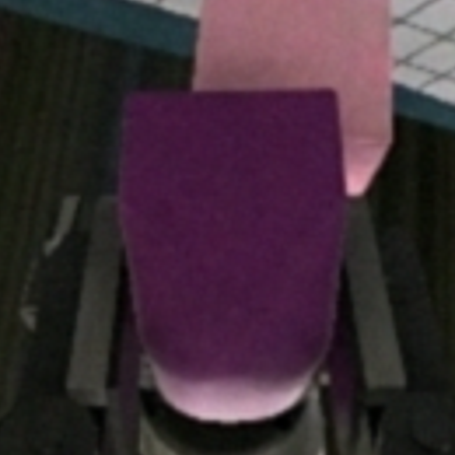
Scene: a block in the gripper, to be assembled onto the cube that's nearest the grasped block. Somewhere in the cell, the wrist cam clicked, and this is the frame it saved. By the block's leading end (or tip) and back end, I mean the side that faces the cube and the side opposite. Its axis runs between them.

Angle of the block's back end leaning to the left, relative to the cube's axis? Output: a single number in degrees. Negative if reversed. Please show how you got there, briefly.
Leading end at (231, 175)
30 mm back along its center line: (235, 351)
If it were straight, that would be at (213, 352)
The difference has a component of 21.8 px to the right
At about 6.33 px/mm, that's 21.8 / 6.33 = 3.4 mm
Its back end leans asin(3.4 / 30) = 7° that way, so its leading end points to the left
=> -7

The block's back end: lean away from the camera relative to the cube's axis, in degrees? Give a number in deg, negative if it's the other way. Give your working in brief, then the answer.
If it were straight, the block would be seen about 71° from end-on
It's seen about 67° from end-on
Its back end leans 71 - 67 = 4° nearer to the camera, so its leading end points further from the camera
=> -4

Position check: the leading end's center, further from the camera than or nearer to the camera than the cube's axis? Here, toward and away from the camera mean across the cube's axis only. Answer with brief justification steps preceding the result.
Leading end at (231, 175), cube at (280, 171)
Gap along the axis ≈ 4.2 mm
Pushed straight on, it lands at (233, 152)
Its miss has a component of 14.8 px nearer to the camera
Scale that way ≈ 1.91 px/mm
Offset = 14.8 / 1.91 = 7.7 mm
=> Nearer

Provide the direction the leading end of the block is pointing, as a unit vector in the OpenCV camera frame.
[0.00, -0.88, 0.48]

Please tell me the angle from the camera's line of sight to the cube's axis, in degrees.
71
